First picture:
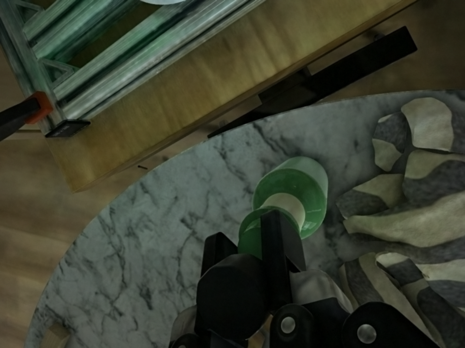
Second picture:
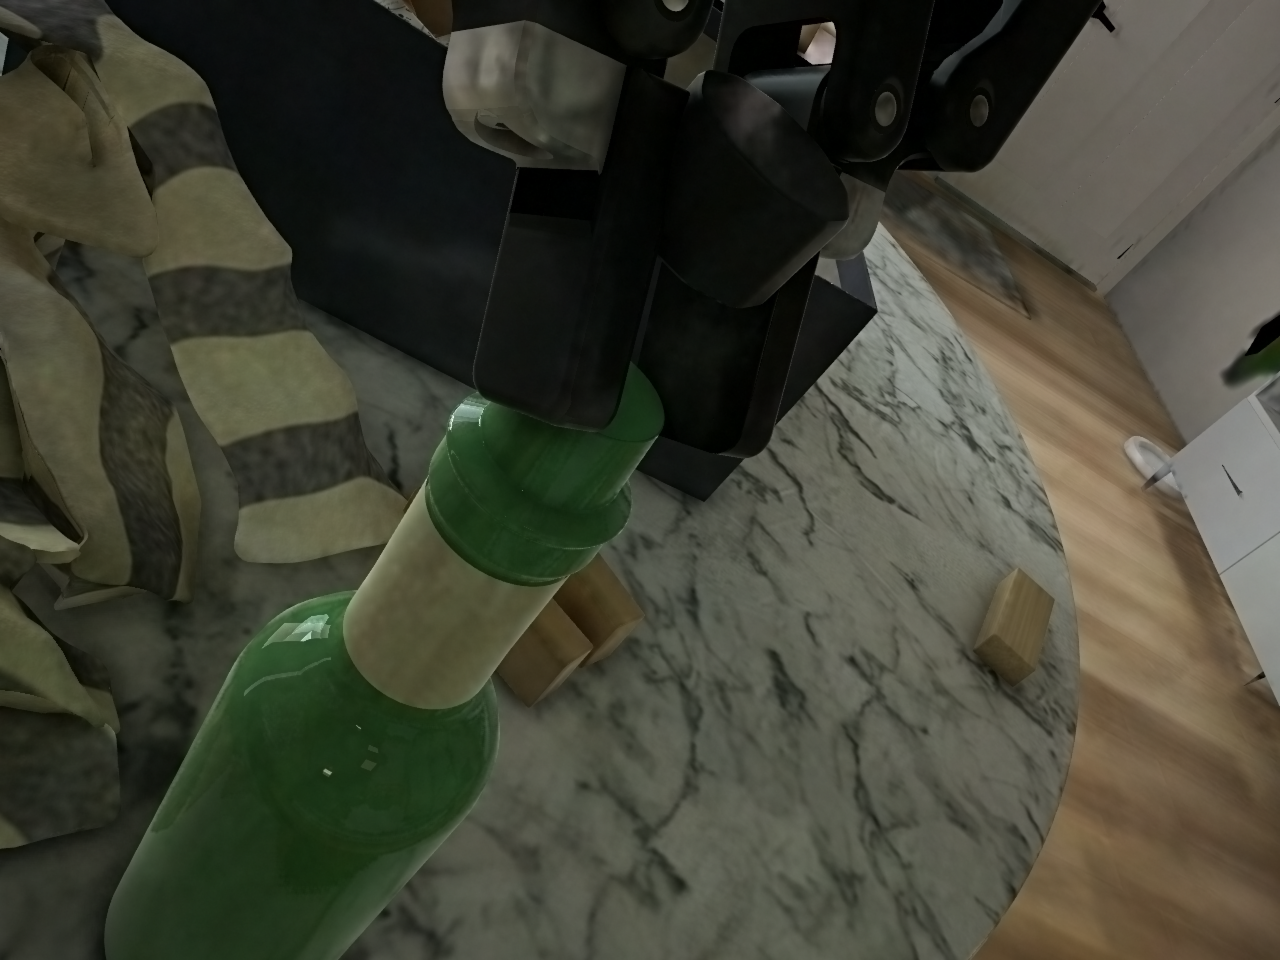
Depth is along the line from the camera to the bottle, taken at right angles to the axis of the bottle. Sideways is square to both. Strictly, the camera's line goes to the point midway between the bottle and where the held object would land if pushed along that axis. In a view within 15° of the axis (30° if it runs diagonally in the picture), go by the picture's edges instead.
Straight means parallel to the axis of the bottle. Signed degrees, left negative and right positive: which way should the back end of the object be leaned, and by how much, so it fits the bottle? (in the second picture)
-8°
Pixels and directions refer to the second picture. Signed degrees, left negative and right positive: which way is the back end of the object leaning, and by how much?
+8°
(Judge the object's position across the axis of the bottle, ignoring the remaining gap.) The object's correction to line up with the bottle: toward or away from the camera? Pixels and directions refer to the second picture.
Toward
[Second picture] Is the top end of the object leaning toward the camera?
Yes
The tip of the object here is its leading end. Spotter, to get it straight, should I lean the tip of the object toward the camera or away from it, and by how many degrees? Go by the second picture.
Toward the camera, 3°
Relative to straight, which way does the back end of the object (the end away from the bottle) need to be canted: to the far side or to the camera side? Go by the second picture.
Far side
